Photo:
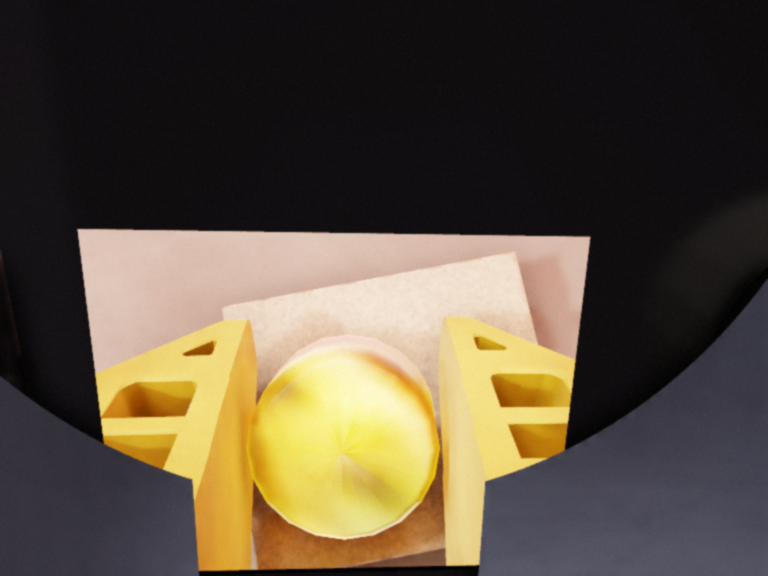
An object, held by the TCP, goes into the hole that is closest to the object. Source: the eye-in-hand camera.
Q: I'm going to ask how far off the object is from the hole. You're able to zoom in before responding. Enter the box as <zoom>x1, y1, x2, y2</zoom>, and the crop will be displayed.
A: <zoom>220, 290, 500, 570</zoom>
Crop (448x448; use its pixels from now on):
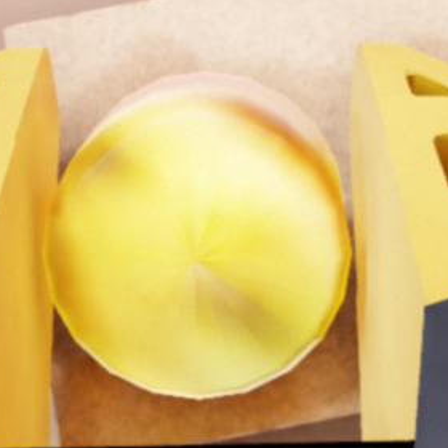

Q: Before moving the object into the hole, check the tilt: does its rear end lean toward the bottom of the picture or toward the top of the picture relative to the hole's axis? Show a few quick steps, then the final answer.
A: Leading end at (207, 203)
10 mm back along its center line: (200, 235)
If it were straight, that would be at (199, 201)
The difference has a component of 34.0 px toward the bottom of the picture
At about 9.76 px/mm, that's 34.0 / 9.76 = 3.5 mm
Its rear end leans asin(3.5 / 10) = 20° that way, so its leading end points toward the top of the picture
So: down

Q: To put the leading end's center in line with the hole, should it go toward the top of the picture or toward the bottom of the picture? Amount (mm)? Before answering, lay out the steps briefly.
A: Leading end at (207, 203), hole at (212, 204)
Gap along the axis ≈ 7.7 mm
Pushed straight in, it lands at (212, 205)
Its miss has a component of 1.3 px toward the bottom of the picture
Scale that way ≈ 8.37 px/mm
Offset = 1.3 / 8.37 = 0.2 mm
So: 0.2 mm up

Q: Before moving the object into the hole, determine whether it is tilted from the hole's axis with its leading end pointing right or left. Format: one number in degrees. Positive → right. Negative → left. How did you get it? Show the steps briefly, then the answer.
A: Leading end at (207, 203)
10 mm back along its center line: (200, 235)
If it were straight, that would be at (199, 201)
The difference has a component of 0.9 px right
At about 9.51 px/mm, that's 0.9 / 9.51 = 0.1 mm
Its rear end leans asin(0.1 / 10) = 1° that way, so its leading end points left
So: -1

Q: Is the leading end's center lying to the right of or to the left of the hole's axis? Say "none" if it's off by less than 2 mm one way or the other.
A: none

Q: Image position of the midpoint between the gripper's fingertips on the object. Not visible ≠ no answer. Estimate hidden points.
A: (205, 68)

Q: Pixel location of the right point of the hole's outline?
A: (344, 204)

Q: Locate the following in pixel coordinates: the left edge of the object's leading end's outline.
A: (72, 204)

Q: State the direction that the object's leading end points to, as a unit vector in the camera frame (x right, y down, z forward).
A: [0.02, -0.13, 0.99]

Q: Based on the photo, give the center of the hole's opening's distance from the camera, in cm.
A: 12.7 cm

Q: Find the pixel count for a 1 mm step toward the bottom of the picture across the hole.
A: 8.4

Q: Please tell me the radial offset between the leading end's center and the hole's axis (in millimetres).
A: 0.2
